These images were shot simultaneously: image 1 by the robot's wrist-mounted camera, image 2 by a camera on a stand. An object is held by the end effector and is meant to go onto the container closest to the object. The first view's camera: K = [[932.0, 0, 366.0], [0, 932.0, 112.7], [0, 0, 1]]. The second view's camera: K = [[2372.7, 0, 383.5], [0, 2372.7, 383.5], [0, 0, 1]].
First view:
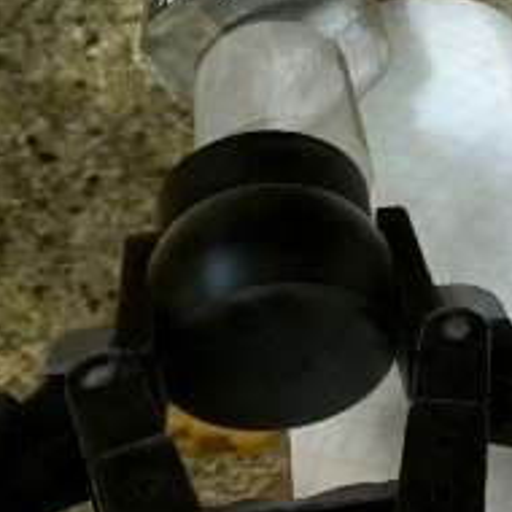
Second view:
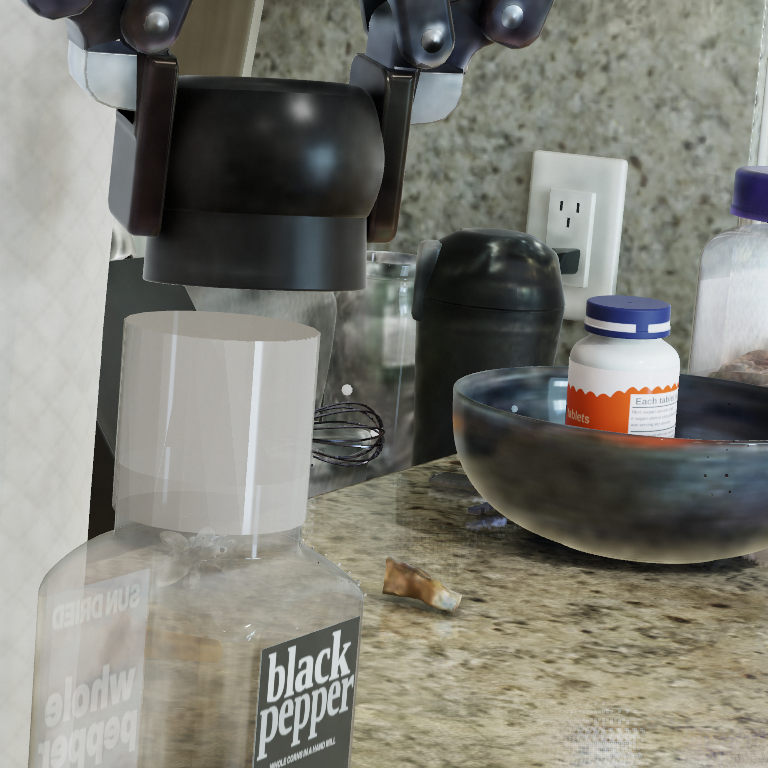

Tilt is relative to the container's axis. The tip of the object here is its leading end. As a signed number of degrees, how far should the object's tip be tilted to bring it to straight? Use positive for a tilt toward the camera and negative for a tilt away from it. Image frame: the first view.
-5°
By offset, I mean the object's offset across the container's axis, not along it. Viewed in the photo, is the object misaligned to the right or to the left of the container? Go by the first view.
Left
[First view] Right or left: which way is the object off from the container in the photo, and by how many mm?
Left, 5.7 mm
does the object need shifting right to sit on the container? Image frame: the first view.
yes
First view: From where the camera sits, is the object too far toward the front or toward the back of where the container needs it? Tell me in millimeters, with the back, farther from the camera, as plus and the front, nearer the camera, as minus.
-2.3 mm
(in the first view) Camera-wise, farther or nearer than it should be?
Nearer
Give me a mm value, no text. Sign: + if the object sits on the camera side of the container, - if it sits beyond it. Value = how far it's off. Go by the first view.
2.3
